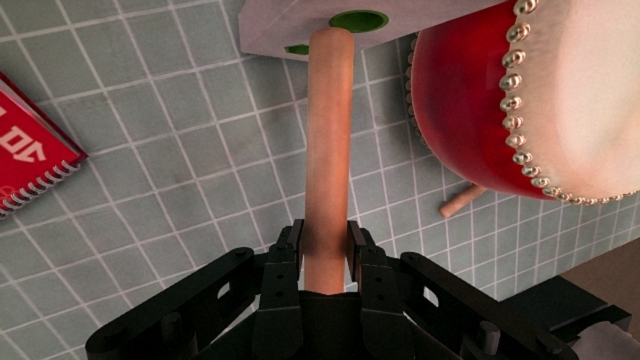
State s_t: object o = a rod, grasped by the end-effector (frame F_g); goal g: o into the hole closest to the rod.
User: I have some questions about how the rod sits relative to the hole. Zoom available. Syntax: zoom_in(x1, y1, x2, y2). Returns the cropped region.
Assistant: zoom_in(180, 0, 440, 260)
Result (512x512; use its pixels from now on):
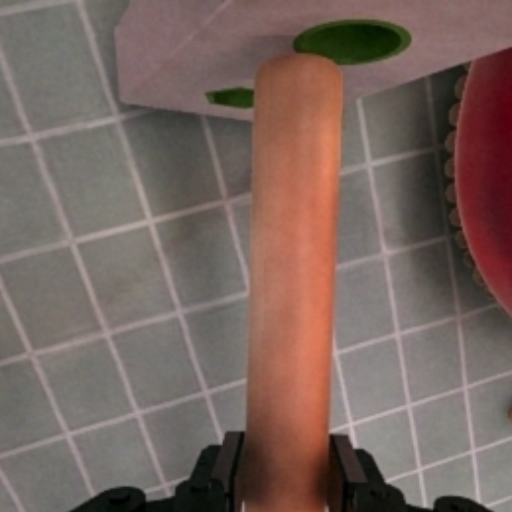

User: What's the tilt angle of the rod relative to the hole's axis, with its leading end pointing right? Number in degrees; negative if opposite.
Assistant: 0

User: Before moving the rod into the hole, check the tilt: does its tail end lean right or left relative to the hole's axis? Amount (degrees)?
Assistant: 0°

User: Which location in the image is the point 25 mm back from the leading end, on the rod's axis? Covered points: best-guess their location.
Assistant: (295, 163)

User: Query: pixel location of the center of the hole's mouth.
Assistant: (350, 44)

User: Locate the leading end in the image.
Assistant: (298, 68)

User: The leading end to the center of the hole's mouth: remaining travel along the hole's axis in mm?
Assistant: 6 mm

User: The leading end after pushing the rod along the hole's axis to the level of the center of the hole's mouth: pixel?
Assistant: (299, 42)

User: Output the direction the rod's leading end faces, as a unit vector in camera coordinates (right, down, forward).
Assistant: [0.02, -0.98, -0.21]

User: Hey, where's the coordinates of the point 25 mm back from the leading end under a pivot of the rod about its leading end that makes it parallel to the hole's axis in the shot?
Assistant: (296, 164)

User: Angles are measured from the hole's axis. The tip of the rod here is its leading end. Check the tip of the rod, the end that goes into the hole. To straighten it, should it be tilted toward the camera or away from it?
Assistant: Toward the camera

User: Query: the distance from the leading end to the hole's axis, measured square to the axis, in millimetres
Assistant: 15
